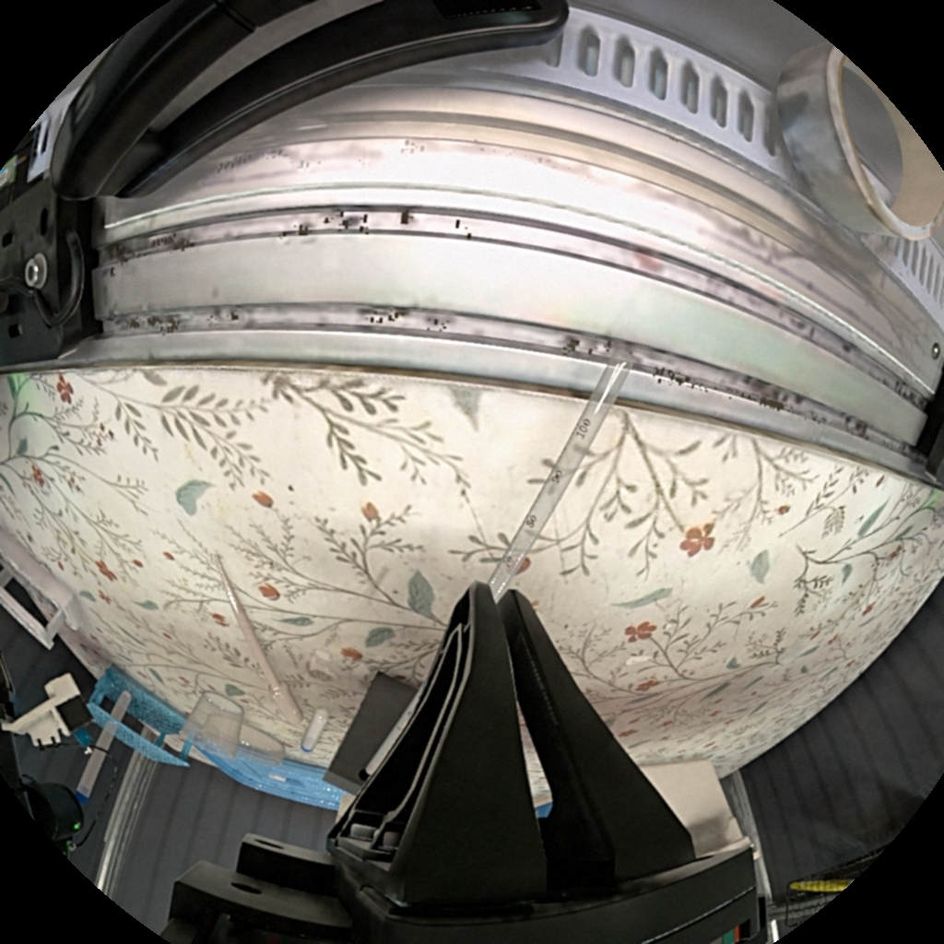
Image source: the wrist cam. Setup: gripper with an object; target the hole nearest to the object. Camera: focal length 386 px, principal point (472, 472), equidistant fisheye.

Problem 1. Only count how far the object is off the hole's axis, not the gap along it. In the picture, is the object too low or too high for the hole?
It's too high in the picture.
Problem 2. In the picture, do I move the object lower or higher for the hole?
Move it lower in the picture.
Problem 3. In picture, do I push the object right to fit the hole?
No
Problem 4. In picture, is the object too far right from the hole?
Yes
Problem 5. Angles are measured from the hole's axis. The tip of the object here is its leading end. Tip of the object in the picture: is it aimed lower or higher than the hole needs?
lower
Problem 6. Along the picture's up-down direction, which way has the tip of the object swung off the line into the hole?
Downward
